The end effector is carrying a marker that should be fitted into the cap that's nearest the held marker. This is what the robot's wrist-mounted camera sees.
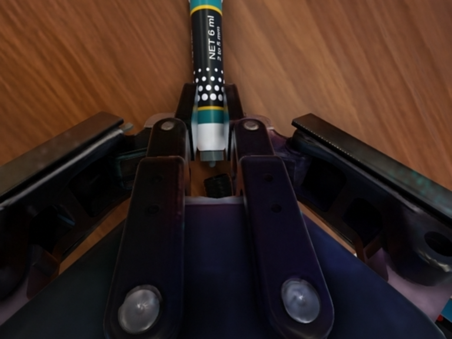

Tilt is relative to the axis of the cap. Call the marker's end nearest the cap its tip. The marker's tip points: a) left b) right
a

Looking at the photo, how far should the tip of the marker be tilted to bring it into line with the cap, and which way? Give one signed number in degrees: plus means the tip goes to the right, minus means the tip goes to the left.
14°

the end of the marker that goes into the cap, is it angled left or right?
left
